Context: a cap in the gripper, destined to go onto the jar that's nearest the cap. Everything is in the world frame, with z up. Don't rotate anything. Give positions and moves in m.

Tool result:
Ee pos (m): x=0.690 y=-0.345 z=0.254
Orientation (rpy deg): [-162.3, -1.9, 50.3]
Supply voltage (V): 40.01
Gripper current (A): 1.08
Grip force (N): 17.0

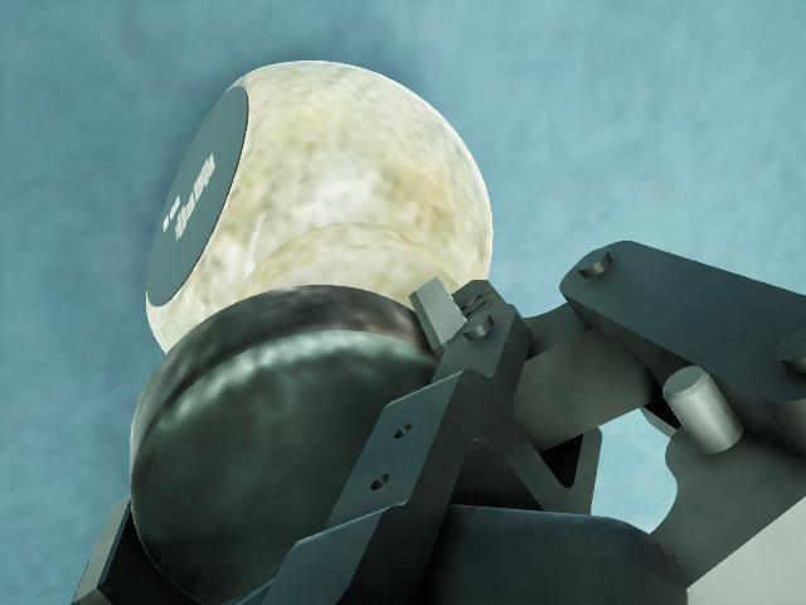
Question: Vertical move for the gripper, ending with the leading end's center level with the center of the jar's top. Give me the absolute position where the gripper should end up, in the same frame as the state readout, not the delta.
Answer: x=0.690 y=-0.345 z=0.232
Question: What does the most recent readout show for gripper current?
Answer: 1.08 A
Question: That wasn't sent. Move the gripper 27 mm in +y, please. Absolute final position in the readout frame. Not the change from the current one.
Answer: x=0.690 y=-0.318 z=0.254
